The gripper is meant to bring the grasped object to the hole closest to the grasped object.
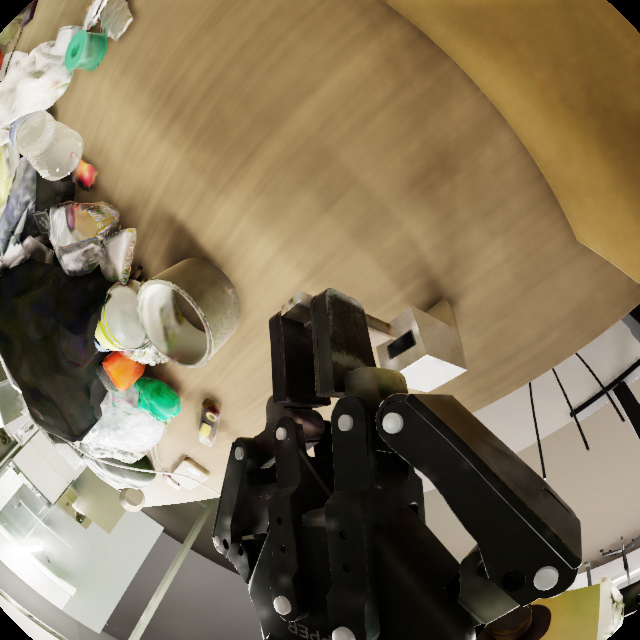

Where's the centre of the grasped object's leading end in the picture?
[382, 338]

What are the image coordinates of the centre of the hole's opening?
[400, 345]

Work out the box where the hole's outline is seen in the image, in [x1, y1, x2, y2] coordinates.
[388, 331, 414, 357]

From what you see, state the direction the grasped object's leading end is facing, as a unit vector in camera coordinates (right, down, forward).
[0.75, 0.27, 0.60]

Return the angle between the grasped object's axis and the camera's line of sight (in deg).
40°

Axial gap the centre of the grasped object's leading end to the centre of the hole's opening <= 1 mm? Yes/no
no

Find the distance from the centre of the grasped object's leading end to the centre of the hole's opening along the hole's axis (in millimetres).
13.4 mm

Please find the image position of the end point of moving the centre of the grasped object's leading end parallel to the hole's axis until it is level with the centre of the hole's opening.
[400, 345]

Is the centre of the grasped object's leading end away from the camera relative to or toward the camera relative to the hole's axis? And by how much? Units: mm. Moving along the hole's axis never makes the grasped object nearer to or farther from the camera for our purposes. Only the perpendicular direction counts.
away, 0.1 mm

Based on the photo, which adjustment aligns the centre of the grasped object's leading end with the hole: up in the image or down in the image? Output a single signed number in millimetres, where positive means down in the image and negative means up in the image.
0.1

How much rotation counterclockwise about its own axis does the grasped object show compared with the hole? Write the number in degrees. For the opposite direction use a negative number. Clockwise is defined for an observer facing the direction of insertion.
-4

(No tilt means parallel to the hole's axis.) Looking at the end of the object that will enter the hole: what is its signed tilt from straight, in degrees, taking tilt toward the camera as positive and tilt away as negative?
-7°

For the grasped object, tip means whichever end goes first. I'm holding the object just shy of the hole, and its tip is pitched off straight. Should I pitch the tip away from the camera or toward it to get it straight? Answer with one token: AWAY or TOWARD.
TOWARD

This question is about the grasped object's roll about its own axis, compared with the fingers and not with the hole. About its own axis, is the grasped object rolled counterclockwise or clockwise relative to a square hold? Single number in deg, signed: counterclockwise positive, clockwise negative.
1
